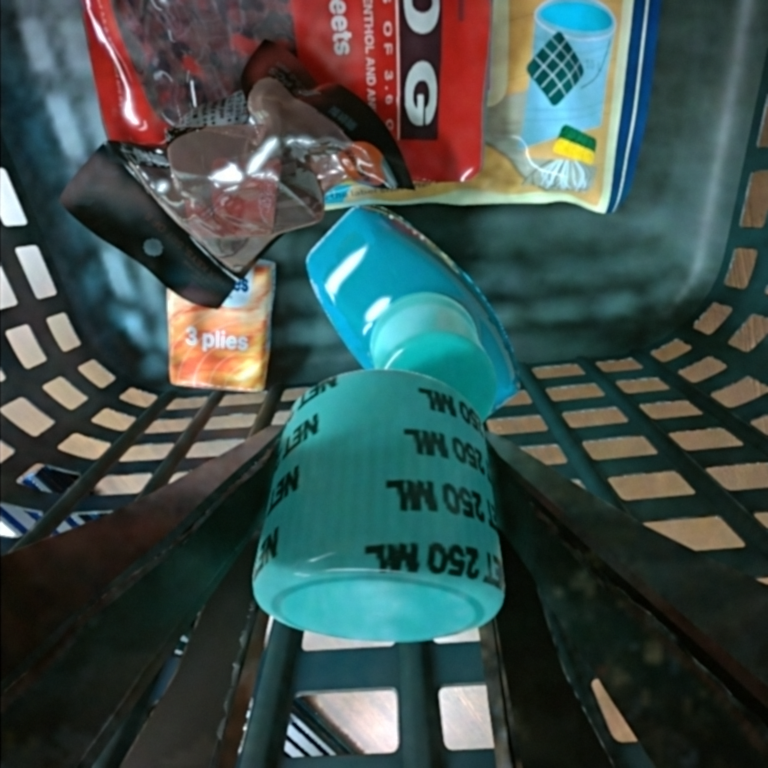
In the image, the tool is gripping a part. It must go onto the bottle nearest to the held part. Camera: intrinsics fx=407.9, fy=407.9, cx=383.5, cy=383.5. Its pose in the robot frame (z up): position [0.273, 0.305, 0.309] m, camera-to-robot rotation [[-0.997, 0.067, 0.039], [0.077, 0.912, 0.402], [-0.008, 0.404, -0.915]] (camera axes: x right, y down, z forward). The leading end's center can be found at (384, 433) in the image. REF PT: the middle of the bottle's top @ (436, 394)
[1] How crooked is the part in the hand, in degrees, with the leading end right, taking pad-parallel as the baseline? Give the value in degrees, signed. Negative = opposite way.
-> 1

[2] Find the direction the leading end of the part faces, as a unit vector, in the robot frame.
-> [-0.05, -0.36, -0.93]

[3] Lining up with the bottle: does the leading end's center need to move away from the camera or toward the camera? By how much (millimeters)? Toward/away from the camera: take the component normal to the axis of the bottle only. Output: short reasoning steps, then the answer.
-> Leading end at (384, 433), bottle at (436, 394)
Gap along the axis ≈ 10.8 mm
Pushed straight on, it lands at (384, 405)
Its miss has a component of 5.9 px away from the camera
Scale that way ≈ 4.58 px/mm
Offset = 5.9 / 4.58 = 1.3 mm
Final answer: Toward, 1.3 mm

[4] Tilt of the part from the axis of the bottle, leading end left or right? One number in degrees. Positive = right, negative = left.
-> 4

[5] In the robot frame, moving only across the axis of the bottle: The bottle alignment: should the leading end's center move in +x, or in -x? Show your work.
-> Move right ≈ 10.3 mm, along [-1.00, -0.05, 0.00]
Move away from the camera ≈ -1.3 mm, along [-0.05, 1.00, 0.00]
x: 10.3 × -1.0 + -1.3 × -0.05 = -10.2 mm
Final answer: -x

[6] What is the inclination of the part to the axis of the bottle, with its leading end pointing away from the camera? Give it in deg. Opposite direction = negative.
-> -21

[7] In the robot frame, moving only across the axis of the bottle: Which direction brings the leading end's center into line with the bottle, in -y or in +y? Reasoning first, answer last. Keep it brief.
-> Move right ≈ 10.3 mm, along [-1.00, -0.05, 0.00]
Move away from the camera ≈ -1.3 mm, along [-0.05, 1.00, 0.00]
y: 10.3 × -0.05 + -1.3 × 1.0 = -1.8 mm
Final answer: -y

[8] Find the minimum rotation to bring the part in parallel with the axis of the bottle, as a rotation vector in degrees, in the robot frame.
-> [21, -3, 0]

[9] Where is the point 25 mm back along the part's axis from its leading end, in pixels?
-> (378, 586)

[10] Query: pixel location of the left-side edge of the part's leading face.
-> (291, 438)

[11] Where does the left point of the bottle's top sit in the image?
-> (374, 400)

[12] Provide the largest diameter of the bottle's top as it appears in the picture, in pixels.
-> 124 px

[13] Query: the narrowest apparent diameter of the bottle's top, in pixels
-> 109 px

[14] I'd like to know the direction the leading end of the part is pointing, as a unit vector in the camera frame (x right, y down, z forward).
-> [0.03, -0.71, 0.70]
